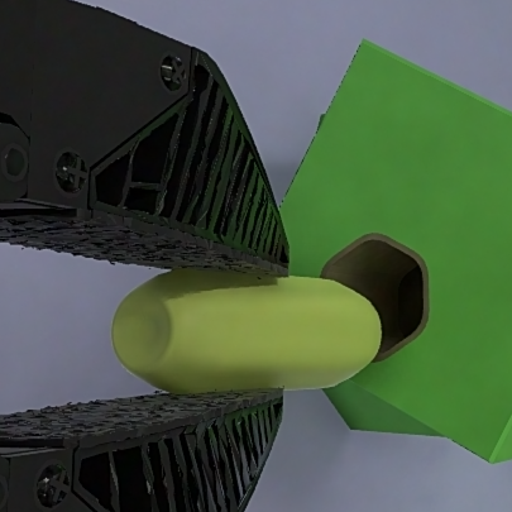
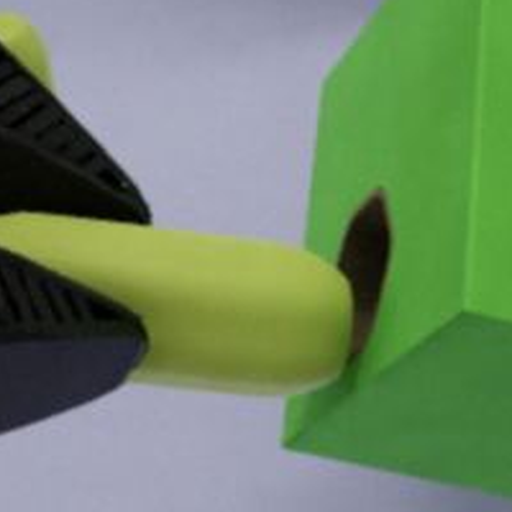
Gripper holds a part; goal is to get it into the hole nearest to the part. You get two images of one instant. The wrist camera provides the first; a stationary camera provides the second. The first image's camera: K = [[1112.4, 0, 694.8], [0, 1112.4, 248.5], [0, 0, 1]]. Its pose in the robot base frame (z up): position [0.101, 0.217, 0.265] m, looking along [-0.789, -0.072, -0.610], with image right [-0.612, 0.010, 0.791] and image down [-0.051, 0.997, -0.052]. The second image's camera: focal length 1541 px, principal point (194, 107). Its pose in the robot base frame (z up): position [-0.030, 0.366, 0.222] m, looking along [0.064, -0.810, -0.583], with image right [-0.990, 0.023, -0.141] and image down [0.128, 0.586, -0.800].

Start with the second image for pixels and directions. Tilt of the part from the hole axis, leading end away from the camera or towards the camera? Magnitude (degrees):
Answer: towards, 5°

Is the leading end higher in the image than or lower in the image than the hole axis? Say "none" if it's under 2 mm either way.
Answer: lower

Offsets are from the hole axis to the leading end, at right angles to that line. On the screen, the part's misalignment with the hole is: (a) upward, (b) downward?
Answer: (b) downward

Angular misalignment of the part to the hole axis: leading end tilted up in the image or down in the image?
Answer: up

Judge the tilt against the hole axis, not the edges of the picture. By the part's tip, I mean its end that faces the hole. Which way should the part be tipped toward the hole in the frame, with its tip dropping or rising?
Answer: dropping

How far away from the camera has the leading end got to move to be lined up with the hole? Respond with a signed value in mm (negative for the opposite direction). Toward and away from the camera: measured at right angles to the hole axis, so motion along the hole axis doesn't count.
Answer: 4
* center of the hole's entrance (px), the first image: (373, 297)
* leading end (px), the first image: (354, 333)
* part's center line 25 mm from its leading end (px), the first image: (265, 332)
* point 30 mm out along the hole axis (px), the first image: (287, 288)
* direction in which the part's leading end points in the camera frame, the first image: [0.34, 0.08, 0.94]
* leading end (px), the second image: (342, 328)
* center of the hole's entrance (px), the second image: (357, 278)
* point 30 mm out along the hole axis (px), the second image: (147, 228)
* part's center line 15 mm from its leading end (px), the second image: (232, 315)
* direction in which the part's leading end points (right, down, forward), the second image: [0.99, 0.13, 0.10]
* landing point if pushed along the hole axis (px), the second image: (354, 331)
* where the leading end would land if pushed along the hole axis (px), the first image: (358, 333)
